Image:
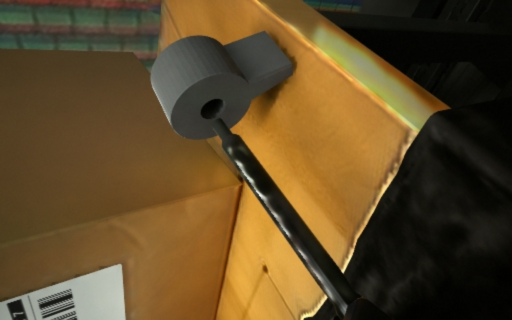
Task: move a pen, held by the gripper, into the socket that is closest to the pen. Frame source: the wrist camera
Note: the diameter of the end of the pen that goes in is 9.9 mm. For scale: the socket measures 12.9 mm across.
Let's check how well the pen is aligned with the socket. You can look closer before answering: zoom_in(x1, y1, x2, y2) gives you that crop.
zoom_in(160, 70, 260, 170)
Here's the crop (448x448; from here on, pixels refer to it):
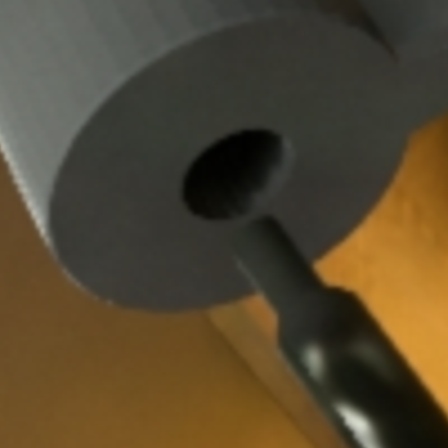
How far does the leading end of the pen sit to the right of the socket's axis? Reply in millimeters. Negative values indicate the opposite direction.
-2
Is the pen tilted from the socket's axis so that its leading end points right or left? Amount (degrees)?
5° left
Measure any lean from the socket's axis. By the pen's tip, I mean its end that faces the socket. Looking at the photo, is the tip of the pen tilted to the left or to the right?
To the left.
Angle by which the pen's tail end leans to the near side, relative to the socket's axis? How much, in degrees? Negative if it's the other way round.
-4
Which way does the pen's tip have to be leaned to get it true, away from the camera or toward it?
Away
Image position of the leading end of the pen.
(255, 237)
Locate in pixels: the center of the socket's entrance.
(238, 175)
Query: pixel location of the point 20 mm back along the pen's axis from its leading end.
(354, 373)
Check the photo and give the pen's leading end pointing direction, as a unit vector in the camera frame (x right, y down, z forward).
[-0.54, -0.72, 0.43]
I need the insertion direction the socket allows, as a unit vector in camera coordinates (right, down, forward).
[-0.45, -0.74, 0.49]
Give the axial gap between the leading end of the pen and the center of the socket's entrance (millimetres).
8
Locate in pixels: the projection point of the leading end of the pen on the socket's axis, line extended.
(268, 228)
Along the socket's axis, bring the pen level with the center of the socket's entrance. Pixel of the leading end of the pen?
(225, 184)
